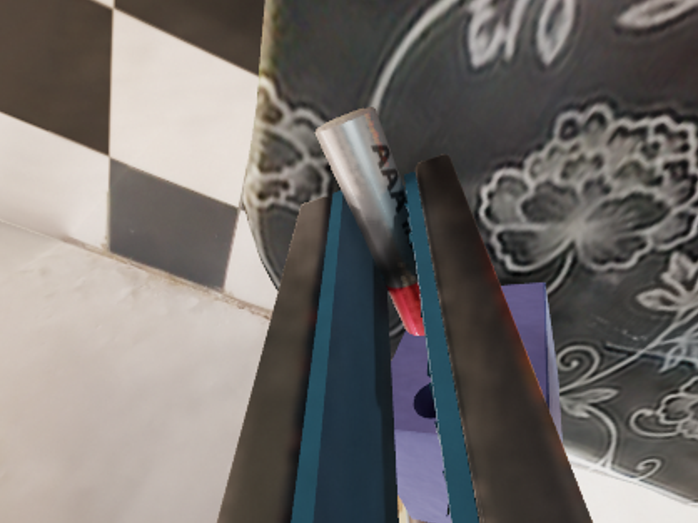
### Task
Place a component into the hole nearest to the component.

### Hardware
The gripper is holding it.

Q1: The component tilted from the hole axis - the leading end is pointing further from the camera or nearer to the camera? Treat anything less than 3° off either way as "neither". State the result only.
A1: neither
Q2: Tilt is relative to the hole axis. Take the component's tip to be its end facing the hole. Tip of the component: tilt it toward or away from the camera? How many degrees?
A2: Toward, 2°
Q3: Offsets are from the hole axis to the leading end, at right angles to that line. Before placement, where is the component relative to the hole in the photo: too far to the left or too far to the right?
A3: It's too far to the right.
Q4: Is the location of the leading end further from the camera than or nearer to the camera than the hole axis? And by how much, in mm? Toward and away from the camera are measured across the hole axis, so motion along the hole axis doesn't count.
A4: Further, 0.1 mm
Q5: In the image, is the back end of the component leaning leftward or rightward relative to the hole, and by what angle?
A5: Leftward, 3°
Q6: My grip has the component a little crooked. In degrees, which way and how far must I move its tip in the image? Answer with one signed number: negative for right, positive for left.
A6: 3°
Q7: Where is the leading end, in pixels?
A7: [429, 323]
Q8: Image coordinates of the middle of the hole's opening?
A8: [434, 399]
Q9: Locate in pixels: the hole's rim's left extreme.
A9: [413, 407]
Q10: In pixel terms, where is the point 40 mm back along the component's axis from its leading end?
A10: [354, 143]
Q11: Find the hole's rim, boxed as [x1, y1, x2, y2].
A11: [413, 381, 456, 418]
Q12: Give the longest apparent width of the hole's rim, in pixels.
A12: 44 px
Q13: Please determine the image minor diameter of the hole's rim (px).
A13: 35 px
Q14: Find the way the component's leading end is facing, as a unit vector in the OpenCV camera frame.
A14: [0.33, 0.81, 0.48]
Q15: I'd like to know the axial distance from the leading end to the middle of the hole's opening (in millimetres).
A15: 21.9 mm
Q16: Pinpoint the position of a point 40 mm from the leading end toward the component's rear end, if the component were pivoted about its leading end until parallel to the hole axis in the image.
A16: [364, 138]
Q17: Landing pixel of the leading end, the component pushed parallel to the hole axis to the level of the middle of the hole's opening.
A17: [452, 392]
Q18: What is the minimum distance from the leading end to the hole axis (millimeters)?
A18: 4.9 mm
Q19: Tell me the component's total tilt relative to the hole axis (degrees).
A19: 3°
